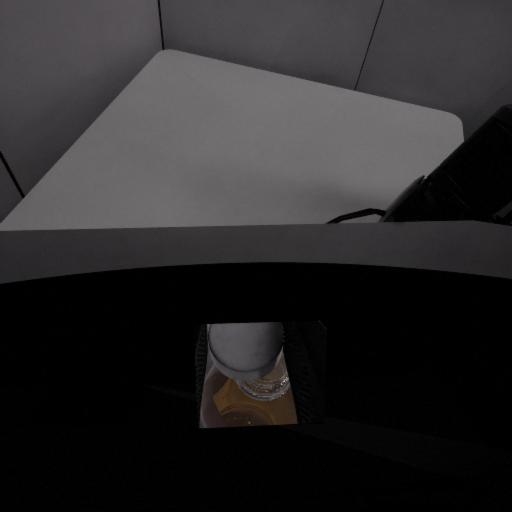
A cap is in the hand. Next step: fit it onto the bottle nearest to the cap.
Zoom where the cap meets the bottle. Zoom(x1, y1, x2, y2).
zoom(180, 270, 370, 460)
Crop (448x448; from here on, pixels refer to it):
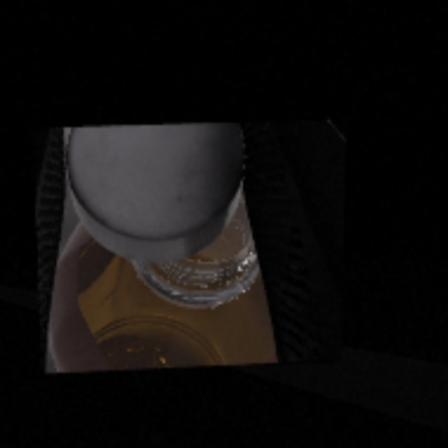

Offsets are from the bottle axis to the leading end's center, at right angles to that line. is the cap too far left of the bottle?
yes

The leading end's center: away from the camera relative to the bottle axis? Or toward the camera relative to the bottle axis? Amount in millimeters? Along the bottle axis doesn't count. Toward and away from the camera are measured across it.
5.6 mm toward

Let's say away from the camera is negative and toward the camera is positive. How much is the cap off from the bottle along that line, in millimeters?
+5.6 mm

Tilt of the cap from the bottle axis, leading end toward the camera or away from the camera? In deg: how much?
2° away

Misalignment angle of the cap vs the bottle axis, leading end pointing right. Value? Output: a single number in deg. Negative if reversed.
+4

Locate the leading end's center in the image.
(155, 178)

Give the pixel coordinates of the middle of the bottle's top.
(203, 207)

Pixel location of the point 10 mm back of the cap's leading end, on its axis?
(155, 155)

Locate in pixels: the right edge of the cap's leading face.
(239, 196)

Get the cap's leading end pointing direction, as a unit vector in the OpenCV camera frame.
[-0.02, 0.57, 0.82]

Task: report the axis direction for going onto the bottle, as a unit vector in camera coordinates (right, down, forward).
[-0.09, 0.60, 0.80]

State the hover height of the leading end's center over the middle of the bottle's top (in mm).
20.6

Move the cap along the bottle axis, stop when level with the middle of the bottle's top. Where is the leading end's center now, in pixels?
(148, 221)
